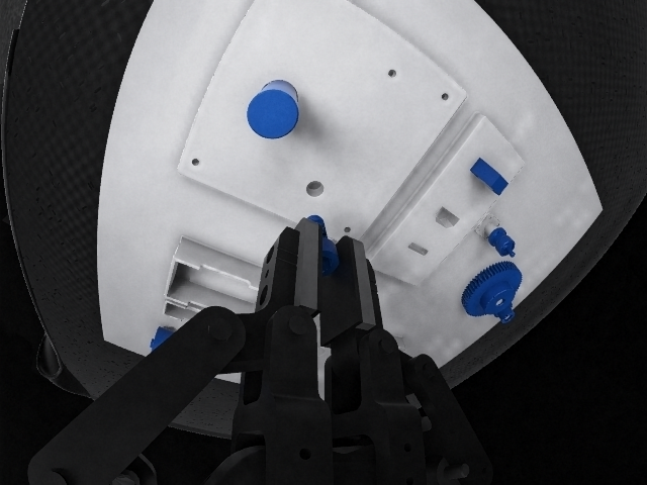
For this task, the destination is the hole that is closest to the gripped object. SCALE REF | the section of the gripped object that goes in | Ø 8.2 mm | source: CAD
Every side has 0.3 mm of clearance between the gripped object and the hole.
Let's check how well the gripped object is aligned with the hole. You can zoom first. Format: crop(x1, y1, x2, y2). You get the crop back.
crop(230, 160, 340, 270)
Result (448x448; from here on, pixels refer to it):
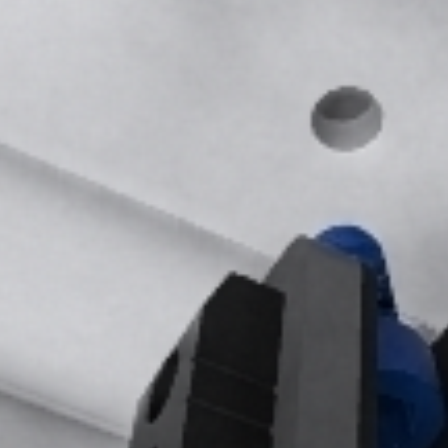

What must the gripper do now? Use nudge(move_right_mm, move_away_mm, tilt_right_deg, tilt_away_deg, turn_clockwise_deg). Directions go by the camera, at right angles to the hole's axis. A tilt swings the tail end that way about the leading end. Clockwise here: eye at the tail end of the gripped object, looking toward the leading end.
nudge(2.8, -3.4, -1, 1, 0)
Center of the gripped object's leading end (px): (344,256)
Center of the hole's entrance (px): (347,120)
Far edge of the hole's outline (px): (352,151)
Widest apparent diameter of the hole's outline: 71 px
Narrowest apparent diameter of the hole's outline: 62 px
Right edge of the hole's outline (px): (382,114)
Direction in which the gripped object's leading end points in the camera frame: [-0.12, -0.59, 0.80]
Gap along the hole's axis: 25.7 mm
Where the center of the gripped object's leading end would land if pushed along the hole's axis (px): (329,147)
